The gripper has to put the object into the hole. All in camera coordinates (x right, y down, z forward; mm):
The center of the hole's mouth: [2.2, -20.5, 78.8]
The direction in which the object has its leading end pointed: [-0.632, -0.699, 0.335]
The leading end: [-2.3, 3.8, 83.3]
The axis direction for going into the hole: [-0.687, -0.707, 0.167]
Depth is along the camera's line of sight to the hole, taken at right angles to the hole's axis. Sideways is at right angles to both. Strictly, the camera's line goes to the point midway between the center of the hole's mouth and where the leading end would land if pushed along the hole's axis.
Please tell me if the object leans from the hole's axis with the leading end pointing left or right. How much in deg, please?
right, 1 degree
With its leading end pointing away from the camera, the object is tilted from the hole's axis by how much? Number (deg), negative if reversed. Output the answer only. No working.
+10
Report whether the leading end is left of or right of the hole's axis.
left
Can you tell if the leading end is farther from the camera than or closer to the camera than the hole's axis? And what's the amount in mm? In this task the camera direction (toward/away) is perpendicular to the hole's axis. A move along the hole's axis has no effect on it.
farther, 5.3 mm
